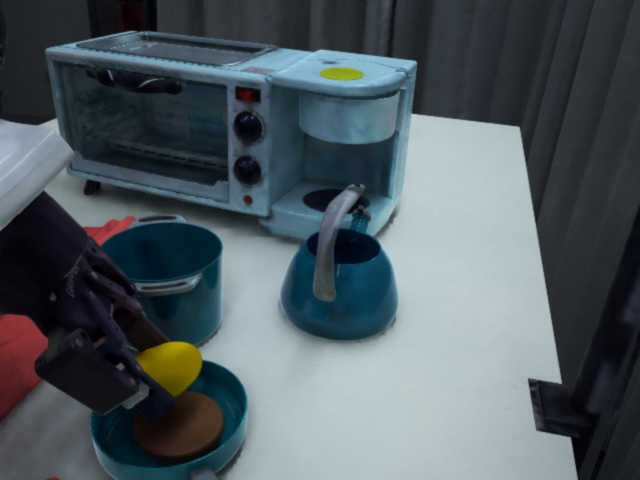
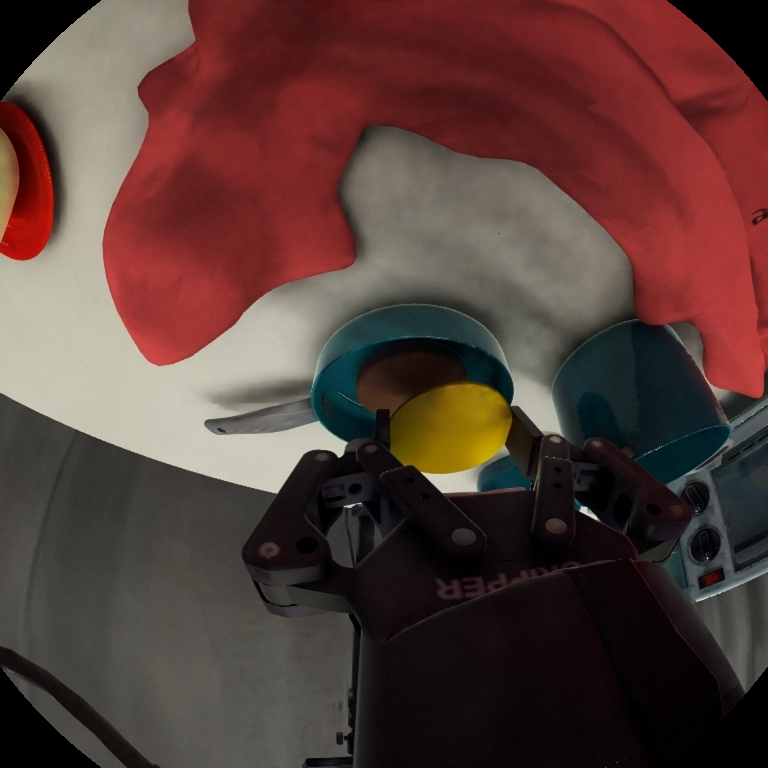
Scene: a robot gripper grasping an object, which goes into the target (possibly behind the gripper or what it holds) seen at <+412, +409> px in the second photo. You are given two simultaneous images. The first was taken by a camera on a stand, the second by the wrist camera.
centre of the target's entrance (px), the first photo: (171, 407)
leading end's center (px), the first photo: (159, 374)
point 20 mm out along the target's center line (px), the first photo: (169, 387)
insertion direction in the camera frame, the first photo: [-0.05, 0.88, 0.47]
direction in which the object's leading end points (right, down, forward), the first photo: [0.20, 0.83, 0.52]
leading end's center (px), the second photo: (450, 431)
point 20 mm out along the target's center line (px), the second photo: (414, 441)
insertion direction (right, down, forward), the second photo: [0.00, -0.80, 0.60]
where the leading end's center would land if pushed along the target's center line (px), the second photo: (446, 402)
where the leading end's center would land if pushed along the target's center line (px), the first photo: (161, 392)

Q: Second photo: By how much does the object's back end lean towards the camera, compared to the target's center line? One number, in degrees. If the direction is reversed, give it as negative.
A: 14.7

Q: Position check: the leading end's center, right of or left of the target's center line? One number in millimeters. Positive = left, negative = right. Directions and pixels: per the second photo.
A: -18.7

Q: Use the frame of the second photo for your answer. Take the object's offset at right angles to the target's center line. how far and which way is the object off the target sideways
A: 18.7 mm right

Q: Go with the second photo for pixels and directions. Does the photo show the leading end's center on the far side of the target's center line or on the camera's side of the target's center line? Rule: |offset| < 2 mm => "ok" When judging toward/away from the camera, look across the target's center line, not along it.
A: camera's side

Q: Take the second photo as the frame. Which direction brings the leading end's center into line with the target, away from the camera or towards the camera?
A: away
